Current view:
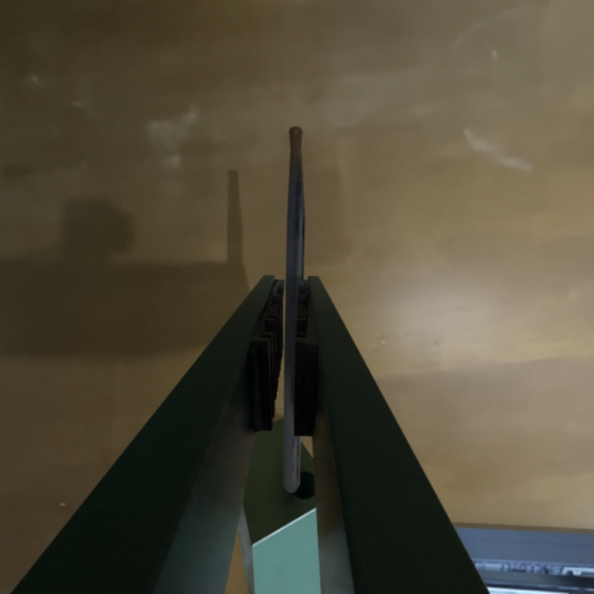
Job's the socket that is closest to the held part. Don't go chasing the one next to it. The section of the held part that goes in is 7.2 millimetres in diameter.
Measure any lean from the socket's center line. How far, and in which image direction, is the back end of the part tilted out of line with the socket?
3° to the right
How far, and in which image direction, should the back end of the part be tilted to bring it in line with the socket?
3° to the left
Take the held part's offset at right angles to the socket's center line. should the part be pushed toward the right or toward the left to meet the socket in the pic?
toward the right
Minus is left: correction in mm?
5.8 mm
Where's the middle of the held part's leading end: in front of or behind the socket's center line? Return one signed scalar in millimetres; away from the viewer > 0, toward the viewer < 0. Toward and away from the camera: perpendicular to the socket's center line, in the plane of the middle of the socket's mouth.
-2.4
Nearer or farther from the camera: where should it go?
farther
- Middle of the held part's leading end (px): (291, 486)
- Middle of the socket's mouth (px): (304, 484)
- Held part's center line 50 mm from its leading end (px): (292, 371)
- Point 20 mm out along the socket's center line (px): (302, 440)
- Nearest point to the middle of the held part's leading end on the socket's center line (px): (304, 480)
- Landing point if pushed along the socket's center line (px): (291, 490)
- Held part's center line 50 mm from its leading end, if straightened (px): (285, 371)
